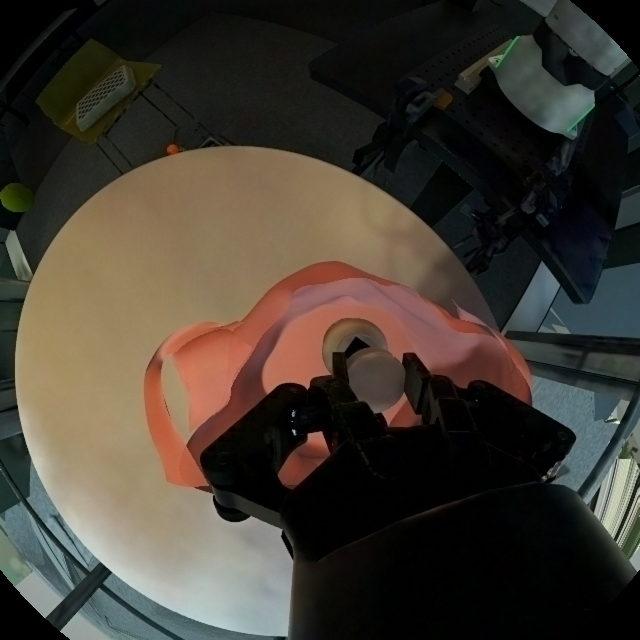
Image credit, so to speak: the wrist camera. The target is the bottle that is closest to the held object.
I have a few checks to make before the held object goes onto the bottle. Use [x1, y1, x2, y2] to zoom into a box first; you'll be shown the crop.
[310, 320, 430, 440]
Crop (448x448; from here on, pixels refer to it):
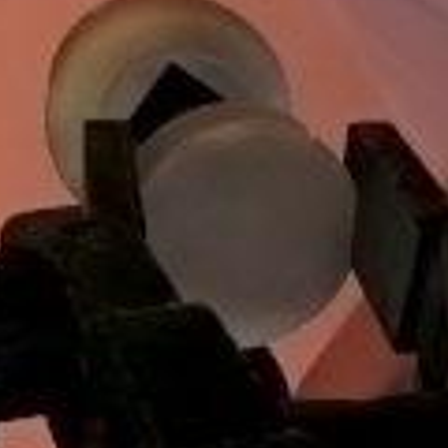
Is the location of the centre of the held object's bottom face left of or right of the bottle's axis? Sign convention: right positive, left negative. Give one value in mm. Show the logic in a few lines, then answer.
Leading end at (227, 213), bottle at (183, 134)
Gap along the axis ≈ 34.1 mm
Pushed straight on, it lands at (200, 177)
Its miss has a component of 18.0 px right
Scale that way ≈ 5.01 px/mm
Offset = 18.0 / 5.01 = 3.6 mm
So: 3.6
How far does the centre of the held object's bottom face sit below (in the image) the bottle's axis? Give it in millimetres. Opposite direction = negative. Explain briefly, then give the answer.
Leading end at (227, 213), bottle at (183, 134)
Gap along the axis ≈ 34.1 mm
Pushed straight on, it lands at (200, 177)
Its miss has a component of 43.5 px down in the image
Scale that way ≈ 4.99 px/mm
Offset = 43.5 / 4.99 = 8.7 mm
So: 8.7
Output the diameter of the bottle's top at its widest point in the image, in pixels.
156 px
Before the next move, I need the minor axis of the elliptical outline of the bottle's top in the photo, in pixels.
150 px
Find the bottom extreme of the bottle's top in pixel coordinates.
(181, 210)
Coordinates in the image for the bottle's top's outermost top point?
(183, 55)
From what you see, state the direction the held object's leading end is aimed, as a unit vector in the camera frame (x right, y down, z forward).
[-0.06, -0.17, 0.98]
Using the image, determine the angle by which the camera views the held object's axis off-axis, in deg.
26 degrees
